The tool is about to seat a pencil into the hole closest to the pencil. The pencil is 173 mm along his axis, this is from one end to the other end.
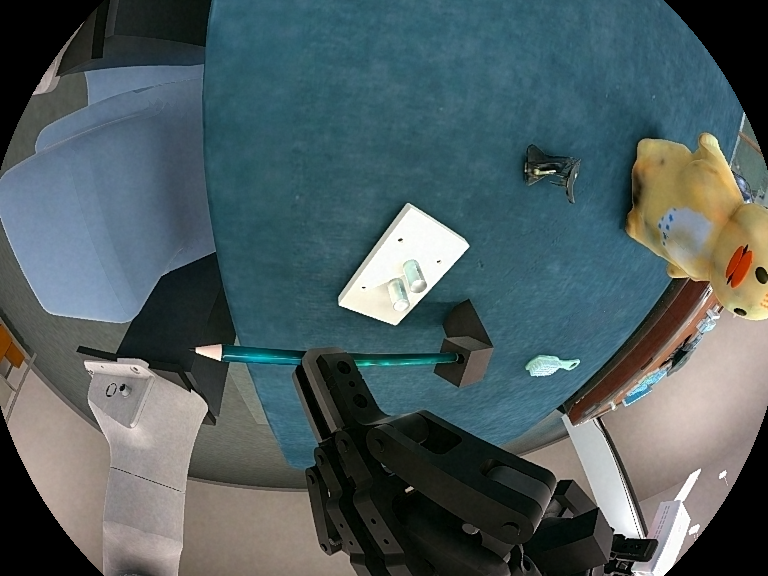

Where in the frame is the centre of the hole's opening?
(460, 359)

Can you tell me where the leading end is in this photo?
(455, 357)

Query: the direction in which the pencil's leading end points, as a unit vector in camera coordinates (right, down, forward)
[0.75, 0.16, 0.64]

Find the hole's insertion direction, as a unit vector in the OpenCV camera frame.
[0.76, 0.09, 0.65]

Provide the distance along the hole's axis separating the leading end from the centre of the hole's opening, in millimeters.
1.4 mm

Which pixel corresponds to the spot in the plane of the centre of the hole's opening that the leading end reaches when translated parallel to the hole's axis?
(456, 357)

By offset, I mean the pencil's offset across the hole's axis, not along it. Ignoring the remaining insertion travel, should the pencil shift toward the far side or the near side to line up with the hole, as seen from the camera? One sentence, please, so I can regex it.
It should shift toward the near side.

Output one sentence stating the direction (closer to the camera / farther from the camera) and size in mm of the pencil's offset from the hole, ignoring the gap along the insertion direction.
The pencil is 2.9 mm farther from the camera.

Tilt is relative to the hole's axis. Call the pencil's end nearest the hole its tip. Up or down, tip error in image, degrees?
Down 4°

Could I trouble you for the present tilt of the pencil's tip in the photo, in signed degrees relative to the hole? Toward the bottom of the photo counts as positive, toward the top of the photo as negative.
+4°
